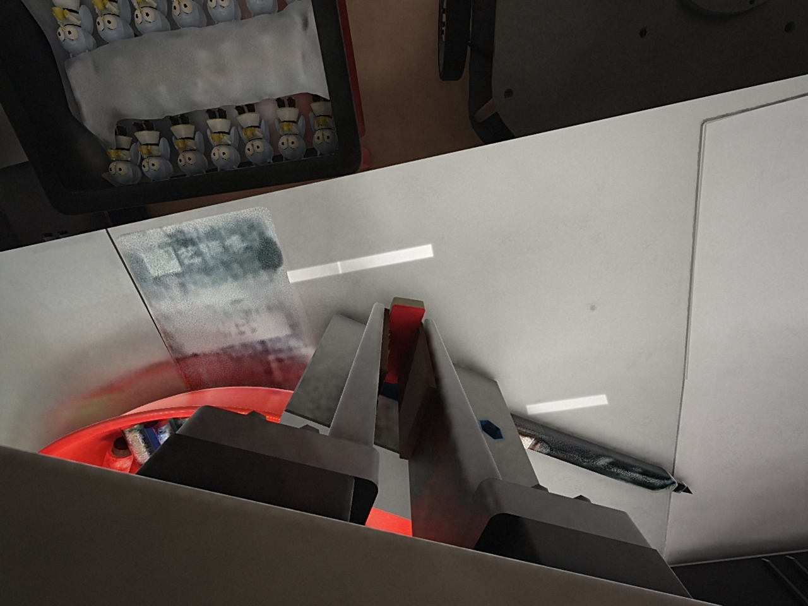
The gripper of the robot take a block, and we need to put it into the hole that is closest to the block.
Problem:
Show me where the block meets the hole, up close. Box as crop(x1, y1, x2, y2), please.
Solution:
crop(290, 290, 430, 430)
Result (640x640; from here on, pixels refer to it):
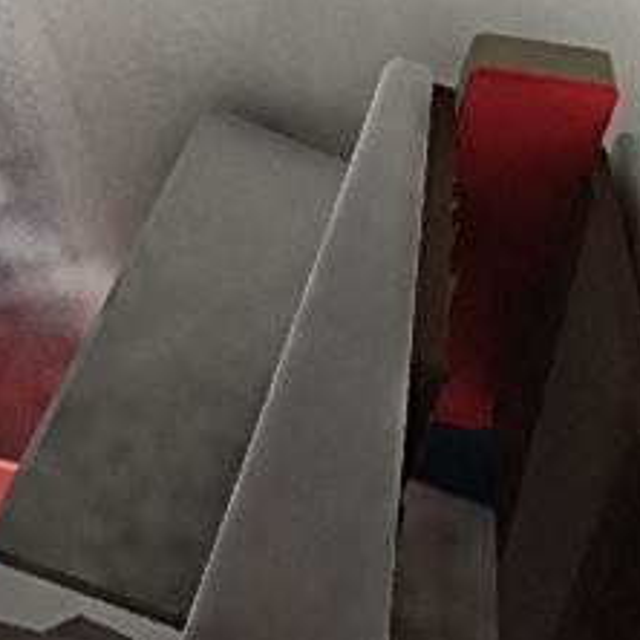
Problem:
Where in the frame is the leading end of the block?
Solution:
(422, 393)
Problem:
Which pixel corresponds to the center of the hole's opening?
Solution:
(452, 449)
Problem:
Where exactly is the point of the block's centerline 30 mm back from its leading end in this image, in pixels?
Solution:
(529, 94)
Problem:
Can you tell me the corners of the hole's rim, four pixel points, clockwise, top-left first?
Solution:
(387, 384), (522, 439), (521, 519), (374, 460)
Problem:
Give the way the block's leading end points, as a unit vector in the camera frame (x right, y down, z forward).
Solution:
[-0.31, 0.89, 0.32]
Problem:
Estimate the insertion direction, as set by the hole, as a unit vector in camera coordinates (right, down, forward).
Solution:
[-0.43, 0.84, 0.33]
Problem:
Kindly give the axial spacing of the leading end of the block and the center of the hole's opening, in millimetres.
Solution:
2 mm
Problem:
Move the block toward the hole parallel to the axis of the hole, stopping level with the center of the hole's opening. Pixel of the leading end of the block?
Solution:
(411, 414)
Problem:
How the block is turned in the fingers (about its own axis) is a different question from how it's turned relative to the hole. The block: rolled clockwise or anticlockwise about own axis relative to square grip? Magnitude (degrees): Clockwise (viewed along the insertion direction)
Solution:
0 degrees
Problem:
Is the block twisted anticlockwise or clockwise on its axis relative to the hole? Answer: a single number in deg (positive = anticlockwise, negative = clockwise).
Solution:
1
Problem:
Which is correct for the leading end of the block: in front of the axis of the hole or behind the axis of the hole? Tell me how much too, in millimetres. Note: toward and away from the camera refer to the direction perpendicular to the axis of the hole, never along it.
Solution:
behind, 2 mm
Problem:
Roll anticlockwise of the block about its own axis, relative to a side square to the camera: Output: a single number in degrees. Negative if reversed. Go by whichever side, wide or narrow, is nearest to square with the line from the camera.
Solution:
8
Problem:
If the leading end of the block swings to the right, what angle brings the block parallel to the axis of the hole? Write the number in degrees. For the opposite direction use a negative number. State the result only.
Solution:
-7
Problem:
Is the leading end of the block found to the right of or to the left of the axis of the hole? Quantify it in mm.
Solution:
left, 5 mm
